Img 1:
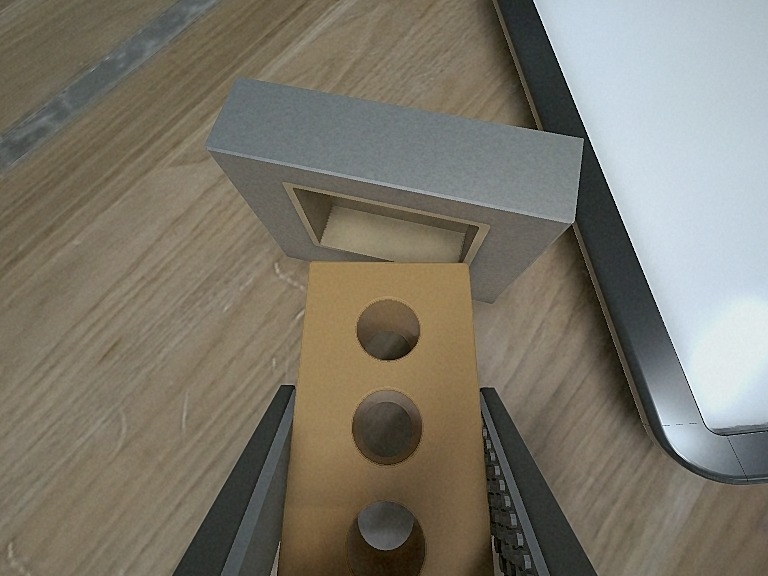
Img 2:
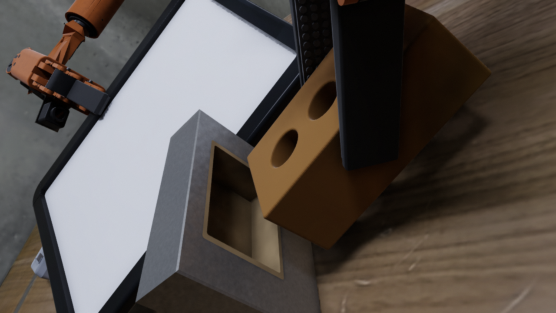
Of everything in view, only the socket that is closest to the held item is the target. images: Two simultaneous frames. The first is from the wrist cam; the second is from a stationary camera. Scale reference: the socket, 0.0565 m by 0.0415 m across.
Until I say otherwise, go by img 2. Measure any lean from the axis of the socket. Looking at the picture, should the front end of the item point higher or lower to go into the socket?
higher
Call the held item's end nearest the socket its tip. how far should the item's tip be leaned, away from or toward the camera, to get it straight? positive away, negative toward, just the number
+8°
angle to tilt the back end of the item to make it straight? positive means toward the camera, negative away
+8°
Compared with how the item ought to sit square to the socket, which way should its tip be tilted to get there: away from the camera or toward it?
Away from the camera
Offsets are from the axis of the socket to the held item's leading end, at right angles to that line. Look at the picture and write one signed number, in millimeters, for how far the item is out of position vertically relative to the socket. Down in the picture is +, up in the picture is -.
+10 mm
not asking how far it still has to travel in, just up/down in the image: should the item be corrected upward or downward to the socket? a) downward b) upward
b
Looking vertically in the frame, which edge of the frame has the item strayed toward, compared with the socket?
The bottom edge
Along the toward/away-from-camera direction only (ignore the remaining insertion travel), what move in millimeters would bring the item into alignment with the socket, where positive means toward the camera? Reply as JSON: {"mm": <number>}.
{"mm": 12}
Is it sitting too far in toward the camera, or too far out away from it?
Too far out away from it
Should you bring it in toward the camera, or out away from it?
In toward the camera
